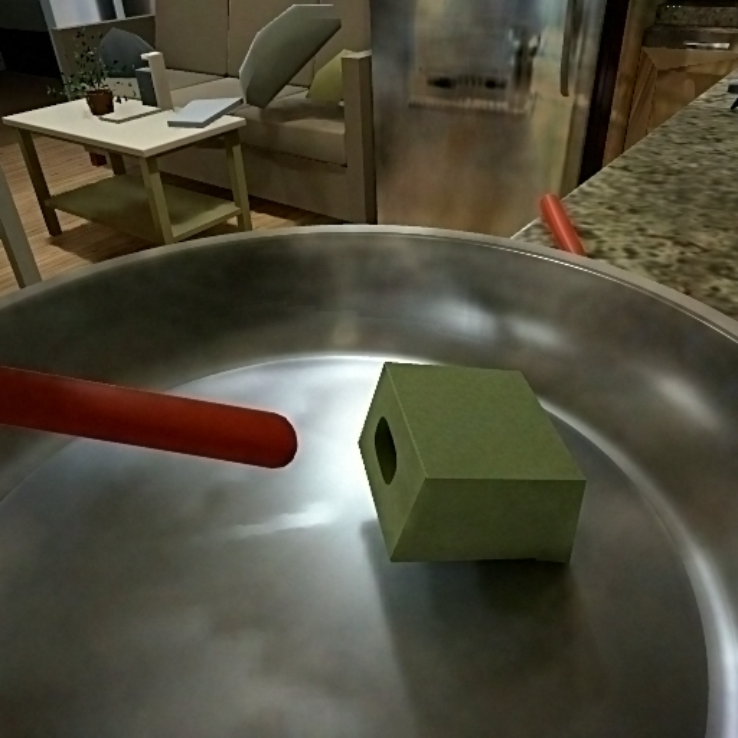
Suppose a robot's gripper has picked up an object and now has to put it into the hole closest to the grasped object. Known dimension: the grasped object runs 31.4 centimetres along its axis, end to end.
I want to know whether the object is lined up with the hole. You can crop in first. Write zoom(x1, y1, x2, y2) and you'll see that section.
zoom(120, 240, 490, 610)
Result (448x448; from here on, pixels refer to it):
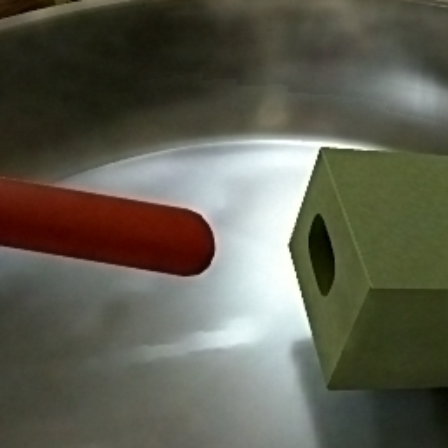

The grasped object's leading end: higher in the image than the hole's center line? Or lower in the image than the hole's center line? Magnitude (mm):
1.1 mm higher

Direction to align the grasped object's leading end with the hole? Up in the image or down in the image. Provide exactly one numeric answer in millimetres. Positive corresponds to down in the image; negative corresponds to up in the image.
1.1

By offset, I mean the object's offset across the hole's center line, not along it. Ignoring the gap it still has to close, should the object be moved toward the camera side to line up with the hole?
No

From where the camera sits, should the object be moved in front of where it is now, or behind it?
behind

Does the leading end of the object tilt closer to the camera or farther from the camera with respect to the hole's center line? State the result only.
farther

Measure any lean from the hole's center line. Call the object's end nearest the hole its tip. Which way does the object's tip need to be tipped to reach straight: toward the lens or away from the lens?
Toward the lens, by 6.5°.

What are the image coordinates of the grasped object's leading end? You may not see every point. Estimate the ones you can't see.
[211, 246]

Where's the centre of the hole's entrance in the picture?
[321, 254]

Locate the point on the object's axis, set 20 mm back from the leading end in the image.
[122, 231]

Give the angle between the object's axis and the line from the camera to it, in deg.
71.6

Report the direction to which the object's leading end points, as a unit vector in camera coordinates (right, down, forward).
[0.89, 0.20, 0.40]

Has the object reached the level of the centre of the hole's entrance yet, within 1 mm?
no

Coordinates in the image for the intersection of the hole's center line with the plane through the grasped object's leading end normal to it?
[204, 251]

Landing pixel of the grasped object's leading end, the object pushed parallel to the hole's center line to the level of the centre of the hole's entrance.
[331, 249]
